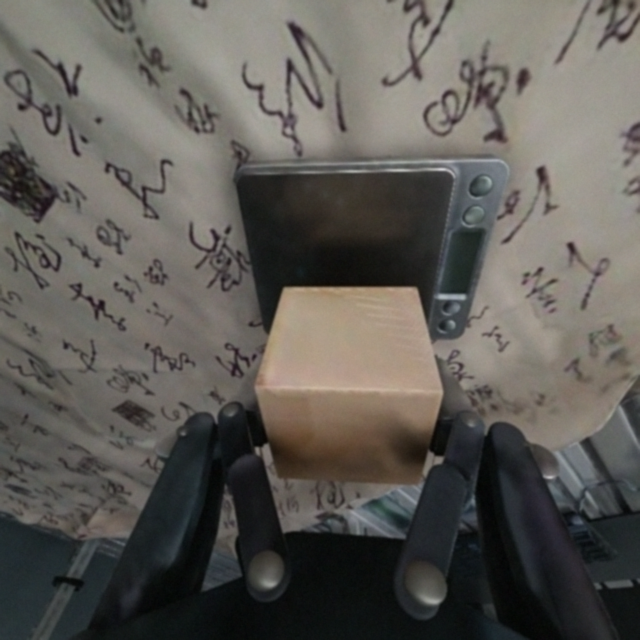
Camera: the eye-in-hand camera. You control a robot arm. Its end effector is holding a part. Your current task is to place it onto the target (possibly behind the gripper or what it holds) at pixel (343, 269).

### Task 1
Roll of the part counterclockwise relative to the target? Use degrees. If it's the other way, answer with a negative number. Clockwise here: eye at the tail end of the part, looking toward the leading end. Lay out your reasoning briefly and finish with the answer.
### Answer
Across its leading end, its midline runs from [290, 335] to [409, 337]
Matched to the target, that would run from [290, 335] to [409, 337]
So it's rolled about 0°
So: 0

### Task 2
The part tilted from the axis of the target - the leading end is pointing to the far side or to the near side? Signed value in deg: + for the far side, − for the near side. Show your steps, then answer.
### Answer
If it were straight, the part would be seen about 42° from end-on
It's seen about 41° from end-on
Its tail end leans 42 - 41 = 1° to the near side, so its leading end points to the far side
So: 1

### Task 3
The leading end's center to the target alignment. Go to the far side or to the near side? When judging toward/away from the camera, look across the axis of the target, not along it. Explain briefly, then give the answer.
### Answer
Leading end at [349, 336], target at [343, 269]
Gap along the axis ≈ 31.7 mm
Pushed straight on, it lands at [350, 299]
Its miss has a component of 29.6 px to the far side
Scale that way ≈ 1.52 px/mm
Offset = 29.6 / 1.52 = 19.5 mm
So: Near side

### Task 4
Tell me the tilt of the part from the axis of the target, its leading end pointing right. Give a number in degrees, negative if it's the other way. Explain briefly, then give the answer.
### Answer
Leading end at [349, 336]
50 mm back along its center line: [347, 421]
If it were straight, that would be at [346, 422]
The difference has a component of 1.0 px right
At about 2.6 px/mm, that's 1.0 / 2.6 = 0.4 mm
Its tail end leans asin(0.4 / 50) = 0° that way
So: 0
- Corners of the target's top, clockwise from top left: [232, 172], [459, 167], [425, 341], [265, 337]
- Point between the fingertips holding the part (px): [348, 355]
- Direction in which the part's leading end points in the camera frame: [0.08, -0.62, 0.78]
